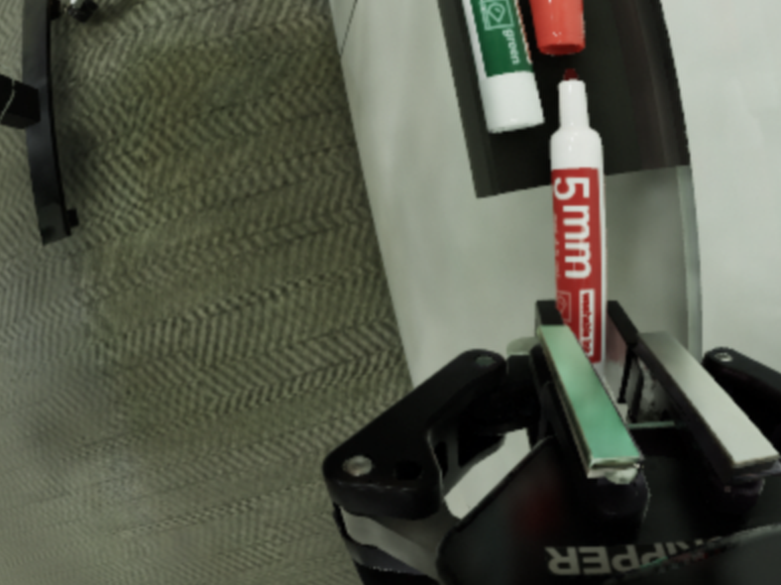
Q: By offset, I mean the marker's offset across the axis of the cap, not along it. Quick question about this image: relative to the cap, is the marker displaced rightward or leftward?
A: It's displaced rightward.

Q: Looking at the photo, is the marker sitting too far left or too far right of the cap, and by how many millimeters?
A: Too far right, 2 mm

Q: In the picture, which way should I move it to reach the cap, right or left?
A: left
